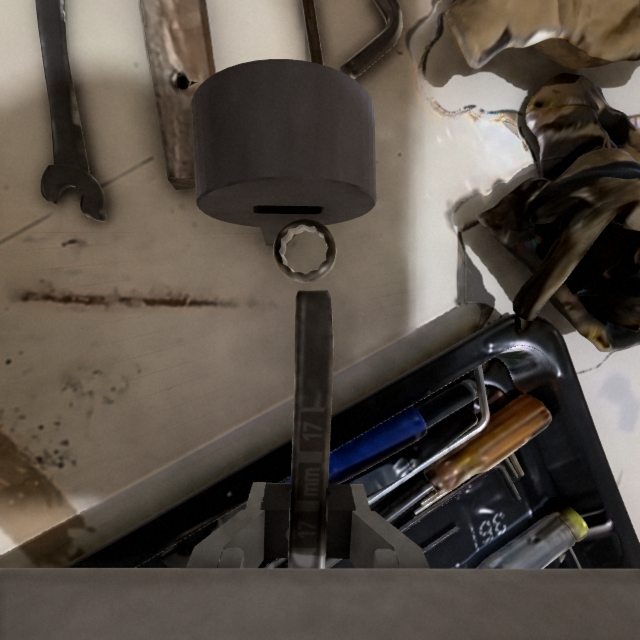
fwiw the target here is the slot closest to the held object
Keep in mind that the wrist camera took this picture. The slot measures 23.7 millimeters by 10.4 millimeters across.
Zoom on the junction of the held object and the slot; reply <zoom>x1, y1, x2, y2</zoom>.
<zoom>180, 180, 460, 460</zoom>
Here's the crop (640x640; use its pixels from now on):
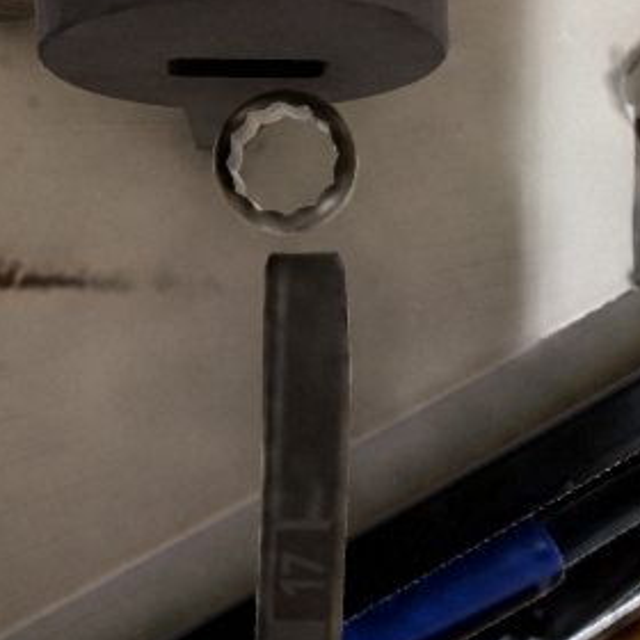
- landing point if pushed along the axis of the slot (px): (287, 75)

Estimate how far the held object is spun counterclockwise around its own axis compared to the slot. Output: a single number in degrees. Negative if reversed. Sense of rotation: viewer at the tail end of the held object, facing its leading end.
16

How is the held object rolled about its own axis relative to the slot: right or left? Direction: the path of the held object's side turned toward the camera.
left
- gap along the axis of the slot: 0.25 cm

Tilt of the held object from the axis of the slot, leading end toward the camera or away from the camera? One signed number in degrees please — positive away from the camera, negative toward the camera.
1

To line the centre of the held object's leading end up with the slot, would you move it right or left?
left
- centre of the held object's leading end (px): (287, 92)
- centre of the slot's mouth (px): (248, 68)

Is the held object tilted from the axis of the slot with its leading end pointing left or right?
right

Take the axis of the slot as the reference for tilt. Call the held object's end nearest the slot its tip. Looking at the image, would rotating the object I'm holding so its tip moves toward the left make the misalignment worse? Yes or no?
No
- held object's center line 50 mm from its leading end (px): (280, 412)

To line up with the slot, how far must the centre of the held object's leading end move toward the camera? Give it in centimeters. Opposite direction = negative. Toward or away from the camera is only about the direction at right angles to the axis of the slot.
0.44

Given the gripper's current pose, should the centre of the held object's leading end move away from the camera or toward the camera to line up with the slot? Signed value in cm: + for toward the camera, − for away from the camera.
0.44
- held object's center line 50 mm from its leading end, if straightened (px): (299, 410)
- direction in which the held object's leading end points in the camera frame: [0.03, -1.00, -0.05]
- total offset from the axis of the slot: 0.72 cm
